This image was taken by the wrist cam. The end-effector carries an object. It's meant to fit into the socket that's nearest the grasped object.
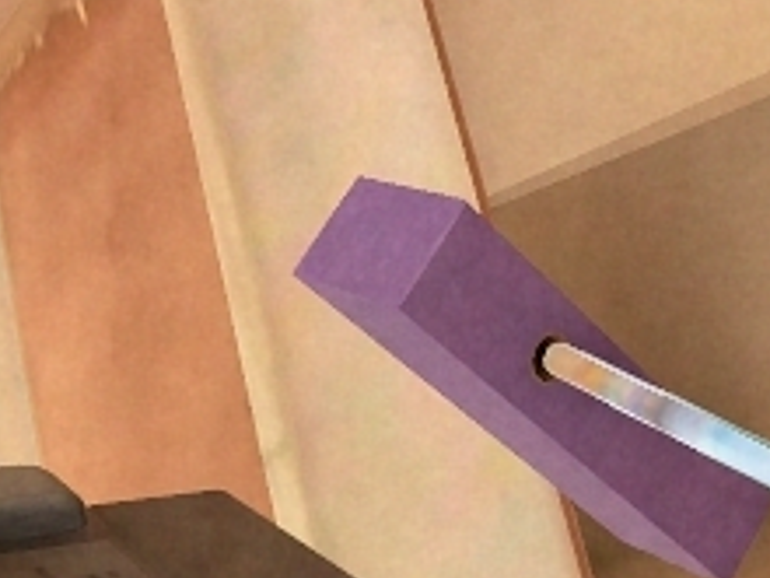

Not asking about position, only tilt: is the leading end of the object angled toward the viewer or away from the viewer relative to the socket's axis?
away
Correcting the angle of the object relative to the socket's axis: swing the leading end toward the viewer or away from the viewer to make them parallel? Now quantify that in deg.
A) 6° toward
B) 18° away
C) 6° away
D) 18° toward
D
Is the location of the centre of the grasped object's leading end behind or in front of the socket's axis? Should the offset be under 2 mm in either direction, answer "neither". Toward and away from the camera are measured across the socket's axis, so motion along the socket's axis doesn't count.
neither
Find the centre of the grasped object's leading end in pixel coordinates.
[555, 357]
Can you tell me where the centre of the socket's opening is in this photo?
[550, 358]
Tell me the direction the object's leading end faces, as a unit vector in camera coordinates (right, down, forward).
[-0.41, -0.09, 0.91]
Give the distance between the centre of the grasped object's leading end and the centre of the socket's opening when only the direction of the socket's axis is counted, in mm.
1.0 mm
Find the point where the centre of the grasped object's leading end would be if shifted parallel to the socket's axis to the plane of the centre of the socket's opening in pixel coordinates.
[552, 356]
